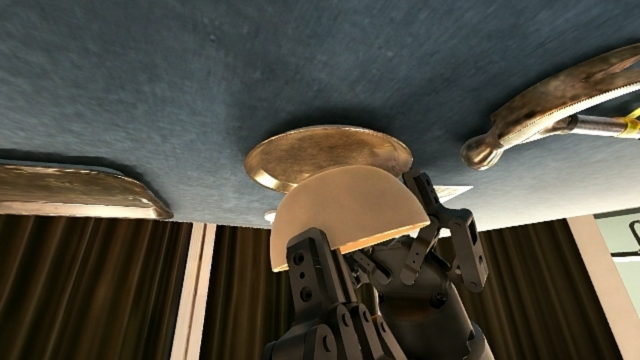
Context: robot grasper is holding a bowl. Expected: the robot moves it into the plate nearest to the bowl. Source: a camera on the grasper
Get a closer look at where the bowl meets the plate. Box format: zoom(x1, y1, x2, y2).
zoom(130, 30, 440, 340)
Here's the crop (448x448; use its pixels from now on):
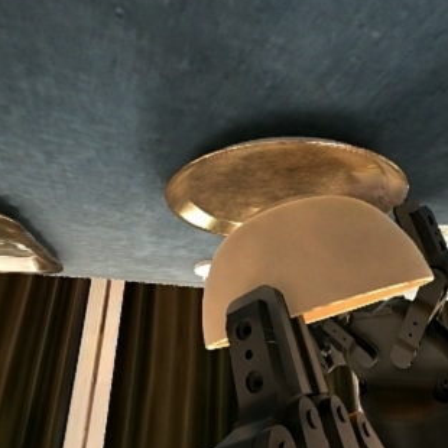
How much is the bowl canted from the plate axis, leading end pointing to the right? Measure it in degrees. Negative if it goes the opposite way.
-15
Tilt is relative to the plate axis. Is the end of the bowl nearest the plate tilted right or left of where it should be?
left
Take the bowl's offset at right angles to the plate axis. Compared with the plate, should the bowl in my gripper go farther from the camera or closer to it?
It should go farther from the camera.
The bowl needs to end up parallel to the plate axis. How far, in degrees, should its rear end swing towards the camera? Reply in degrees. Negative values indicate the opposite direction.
2
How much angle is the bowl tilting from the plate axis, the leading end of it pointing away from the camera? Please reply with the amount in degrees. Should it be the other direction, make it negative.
-2
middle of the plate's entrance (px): (286, 206)
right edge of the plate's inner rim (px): (398, 201)
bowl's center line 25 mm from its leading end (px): (301, 256)
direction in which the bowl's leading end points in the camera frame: [-0.28, -0.90, 0.33]
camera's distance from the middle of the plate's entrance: 20.9 cm
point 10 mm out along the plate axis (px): (287, 221)
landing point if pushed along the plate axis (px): (287, 199)
